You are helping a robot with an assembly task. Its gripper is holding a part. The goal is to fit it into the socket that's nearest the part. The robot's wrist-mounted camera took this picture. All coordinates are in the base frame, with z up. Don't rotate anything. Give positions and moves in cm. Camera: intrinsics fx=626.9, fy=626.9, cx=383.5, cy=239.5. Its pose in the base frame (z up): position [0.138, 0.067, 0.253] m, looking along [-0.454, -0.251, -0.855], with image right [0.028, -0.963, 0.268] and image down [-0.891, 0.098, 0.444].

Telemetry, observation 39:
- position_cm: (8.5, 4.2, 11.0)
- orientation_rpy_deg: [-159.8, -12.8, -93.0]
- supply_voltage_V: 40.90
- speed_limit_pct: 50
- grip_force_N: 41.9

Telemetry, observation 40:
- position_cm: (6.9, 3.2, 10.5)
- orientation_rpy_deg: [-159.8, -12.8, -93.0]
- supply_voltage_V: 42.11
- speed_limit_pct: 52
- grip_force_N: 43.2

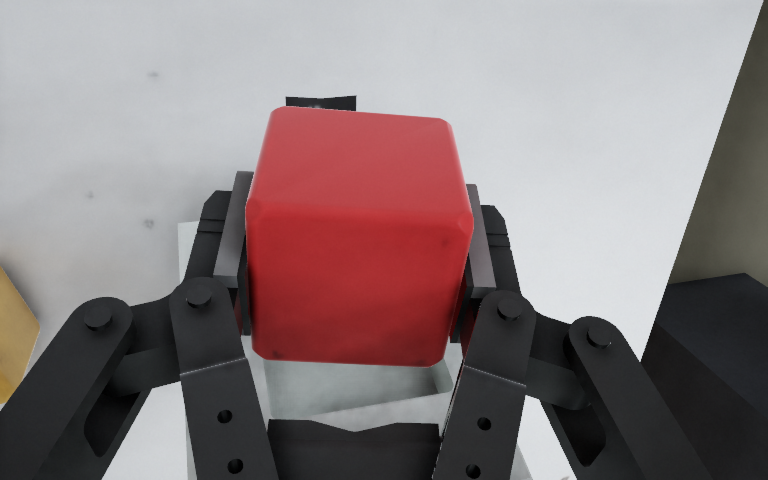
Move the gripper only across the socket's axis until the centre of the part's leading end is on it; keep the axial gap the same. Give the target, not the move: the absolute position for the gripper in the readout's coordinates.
(7.0, 3.0, 10.1)
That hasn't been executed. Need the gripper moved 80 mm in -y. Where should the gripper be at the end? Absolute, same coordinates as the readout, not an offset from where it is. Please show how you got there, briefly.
Now at (6.9, 3.2, 10.5)
Move by (0.0, -8.0, 0.0)
x: 6.9 + 0.0 = 6.9
y: 3.2 - 8.0 = -4.8
z: 10.5 + 0.0 = 10.5
Answer: (6.9, -4.8, 10.5)
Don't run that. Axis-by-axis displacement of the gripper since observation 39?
(-1.6, -1.0, -0.5)
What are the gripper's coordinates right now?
(6.9, 3.2, 10.5)
